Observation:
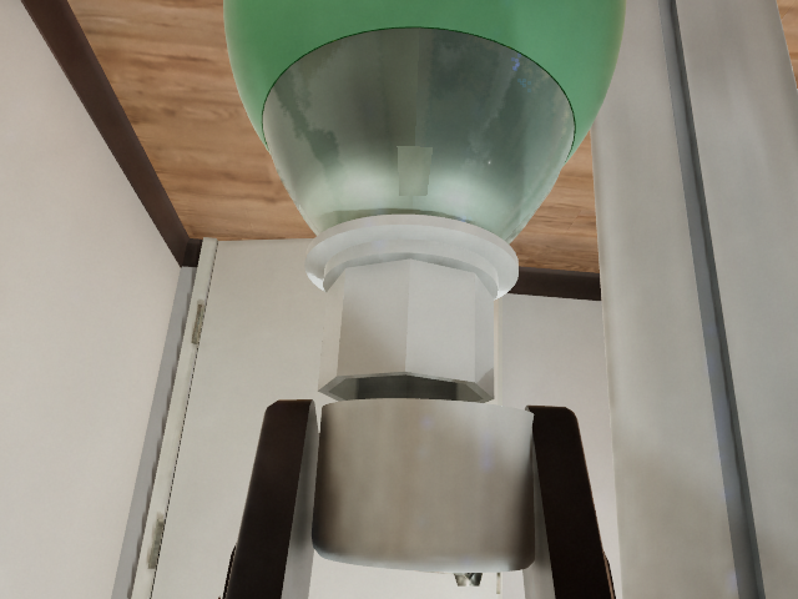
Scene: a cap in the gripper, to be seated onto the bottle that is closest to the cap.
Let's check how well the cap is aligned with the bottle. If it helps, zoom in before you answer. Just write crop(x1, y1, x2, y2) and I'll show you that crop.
crop(230, 189, 640, 599)
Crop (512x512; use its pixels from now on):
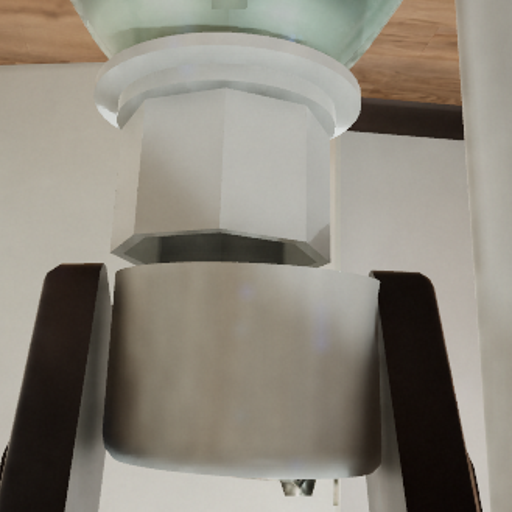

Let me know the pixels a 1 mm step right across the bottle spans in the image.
8.9

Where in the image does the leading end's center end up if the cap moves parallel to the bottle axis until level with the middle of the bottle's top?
[248, 264]

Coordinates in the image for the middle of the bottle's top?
[220, 259]

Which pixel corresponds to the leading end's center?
[247, 281]

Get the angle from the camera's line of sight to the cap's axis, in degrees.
83.2 deg

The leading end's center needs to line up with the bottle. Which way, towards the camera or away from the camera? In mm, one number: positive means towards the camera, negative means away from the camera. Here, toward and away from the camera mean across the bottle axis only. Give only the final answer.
1.9

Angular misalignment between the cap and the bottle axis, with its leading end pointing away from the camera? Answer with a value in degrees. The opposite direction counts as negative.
-4.9

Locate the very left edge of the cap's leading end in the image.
[116, 276]

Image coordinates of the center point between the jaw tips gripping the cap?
[243, 316]

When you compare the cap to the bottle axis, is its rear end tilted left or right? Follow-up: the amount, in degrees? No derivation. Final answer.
right, 0.7 deg
